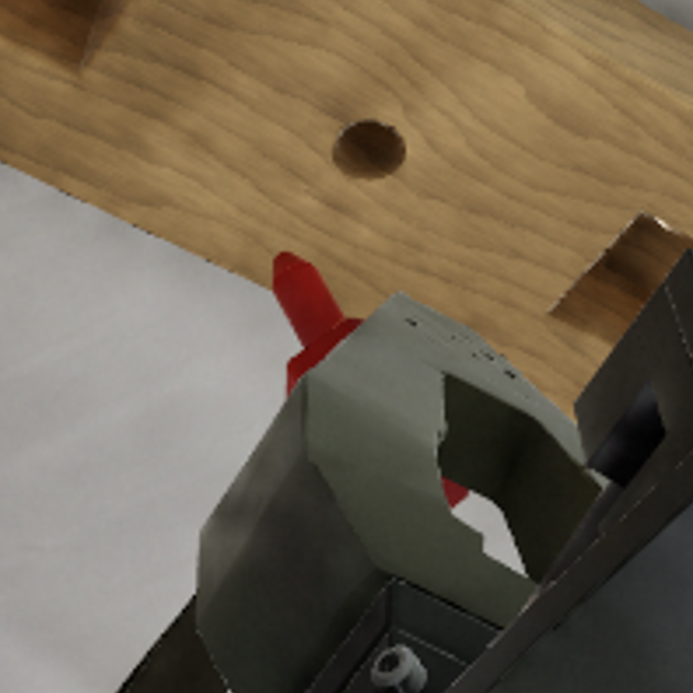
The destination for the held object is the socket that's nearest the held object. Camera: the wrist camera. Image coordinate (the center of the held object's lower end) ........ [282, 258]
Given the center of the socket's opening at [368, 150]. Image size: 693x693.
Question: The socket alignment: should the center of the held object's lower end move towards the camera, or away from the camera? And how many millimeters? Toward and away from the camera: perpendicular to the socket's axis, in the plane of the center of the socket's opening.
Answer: Towards, 10 mm

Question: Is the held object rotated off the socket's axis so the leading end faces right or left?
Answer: Left

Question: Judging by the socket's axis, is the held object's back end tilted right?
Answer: Yes

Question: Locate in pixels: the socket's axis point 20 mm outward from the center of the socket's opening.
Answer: [367, 239]

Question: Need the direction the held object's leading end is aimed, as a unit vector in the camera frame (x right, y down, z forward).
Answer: [-0.42, -0.50, 0.76]

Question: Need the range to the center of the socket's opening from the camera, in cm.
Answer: 22.2 cm

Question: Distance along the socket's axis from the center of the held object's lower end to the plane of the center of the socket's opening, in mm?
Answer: 13 mm

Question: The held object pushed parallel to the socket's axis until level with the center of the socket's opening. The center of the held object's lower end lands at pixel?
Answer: [287, 200]
